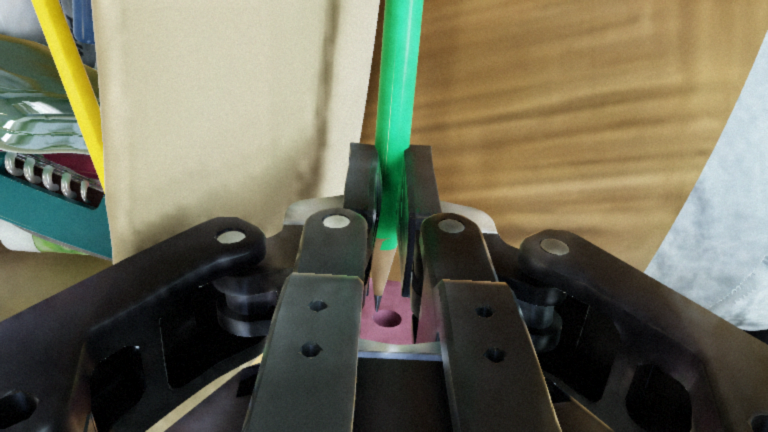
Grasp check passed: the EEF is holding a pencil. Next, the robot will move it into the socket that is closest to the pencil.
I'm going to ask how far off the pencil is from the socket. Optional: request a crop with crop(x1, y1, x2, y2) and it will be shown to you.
crop(300, 240, 430, 370)
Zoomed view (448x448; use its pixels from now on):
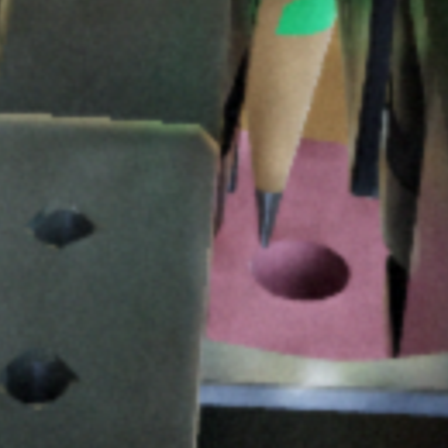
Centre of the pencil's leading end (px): (264, 247)
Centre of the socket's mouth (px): (299, 270)
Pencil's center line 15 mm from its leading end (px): (277, 86)
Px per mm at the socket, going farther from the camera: 7.3
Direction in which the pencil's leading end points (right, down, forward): [-0.08, 0.92, 0.40]
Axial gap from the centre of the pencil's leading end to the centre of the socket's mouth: 2.0 mm
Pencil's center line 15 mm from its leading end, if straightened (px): (276, 92)
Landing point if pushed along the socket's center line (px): (262, 266)
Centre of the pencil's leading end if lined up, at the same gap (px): (301, 250)
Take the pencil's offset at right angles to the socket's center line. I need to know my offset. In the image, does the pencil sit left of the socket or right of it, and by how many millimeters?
Left of it, 3.1 mm
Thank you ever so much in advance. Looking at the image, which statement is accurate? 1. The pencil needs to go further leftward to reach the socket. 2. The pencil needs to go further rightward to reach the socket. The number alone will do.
2
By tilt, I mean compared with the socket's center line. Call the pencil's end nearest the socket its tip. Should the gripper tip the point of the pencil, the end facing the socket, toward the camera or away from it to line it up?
Away from it
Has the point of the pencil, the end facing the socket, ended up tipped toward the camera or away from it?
Toward the camera
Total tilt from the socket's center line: 4°
